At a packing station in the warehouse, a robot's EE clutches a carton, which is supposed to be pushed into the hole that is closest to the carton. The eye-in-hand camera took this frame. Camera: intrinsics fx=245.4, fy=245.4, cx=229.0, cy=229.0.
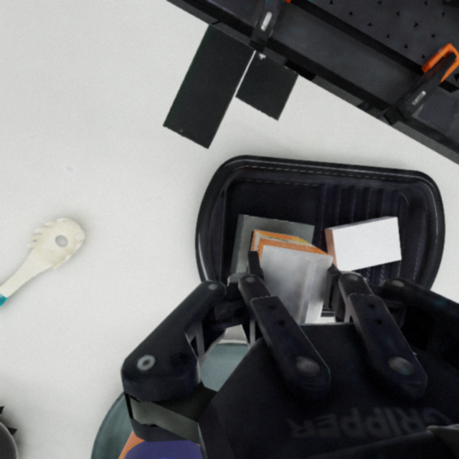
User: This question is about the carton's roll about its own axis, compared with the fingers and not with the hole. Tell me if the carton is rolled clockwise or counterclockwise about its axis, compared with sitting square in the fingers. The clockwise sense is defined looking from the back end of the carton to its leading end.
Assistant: clockwise
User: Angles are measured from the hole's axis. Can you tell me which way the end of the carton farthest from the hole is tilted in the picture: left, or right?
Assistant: Left
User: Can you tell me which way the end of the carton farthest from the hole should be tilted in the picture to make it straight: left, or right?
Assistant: Right
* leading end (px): (272, 253)
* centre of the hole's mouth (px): (270, 254)
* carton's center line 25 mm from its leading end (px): (277, 260)
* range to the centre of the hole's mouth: 22.8 cm
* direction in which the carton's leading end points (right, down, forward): [0.03, -0.11, 0.99]
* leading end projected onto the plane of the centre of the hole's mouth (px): (270, 251)
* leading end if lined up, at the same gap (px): (273, 256)
